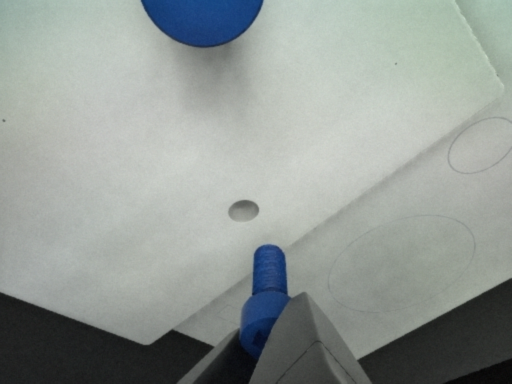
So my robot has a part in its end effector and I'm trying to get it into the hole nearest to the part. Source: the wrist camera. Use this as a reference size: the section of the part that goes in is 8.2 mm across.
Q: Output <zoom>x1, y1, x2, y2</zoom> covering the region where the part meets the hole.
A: <zoom>110, 124, 370, 384</zoom>
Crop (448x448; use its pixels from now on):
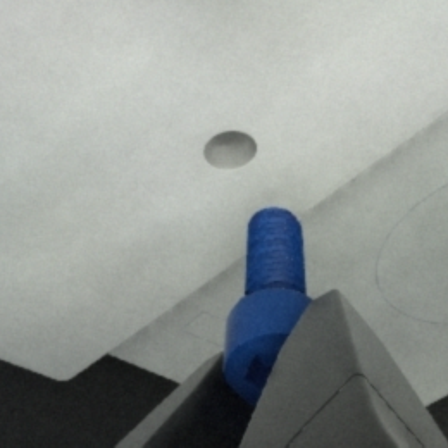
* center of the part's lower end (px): [274, 228]
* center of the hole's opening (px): [230, 151]
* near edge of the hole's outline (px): [226, 132]
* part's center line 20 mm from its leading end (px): [277, 324]
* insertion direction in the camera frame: [-0.13, -0.65, 0.75]
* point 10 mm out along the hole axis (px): [237, 193]
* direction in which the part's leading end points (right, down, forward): [0.01, -0.47, 0.88]
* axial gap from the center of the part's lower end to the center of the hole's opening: 20.1 mm
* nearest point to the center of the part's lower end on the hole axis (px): [244, 242]
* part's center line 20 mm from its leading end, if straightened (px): [298, 345]
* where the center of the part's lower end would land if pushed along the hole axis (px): [256, 139]
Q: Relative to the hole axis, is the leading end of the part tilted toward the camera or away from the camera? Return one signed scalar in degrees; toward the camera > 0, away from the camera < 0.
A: -14
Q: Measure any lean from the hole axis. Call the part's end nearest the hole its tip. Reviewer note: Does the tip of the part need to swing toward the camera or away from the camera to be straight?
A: The tip needs to swing 14° toward the camera.
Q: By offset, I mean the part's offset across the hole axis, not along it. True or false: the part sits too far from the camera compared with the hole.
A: False
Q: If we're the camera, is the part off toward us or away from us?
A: toward us
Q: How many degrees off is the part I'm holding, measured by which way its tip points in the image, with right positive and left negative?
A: 6°
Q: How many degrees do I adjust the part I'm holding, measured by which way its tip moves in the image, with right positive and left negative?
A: -6°
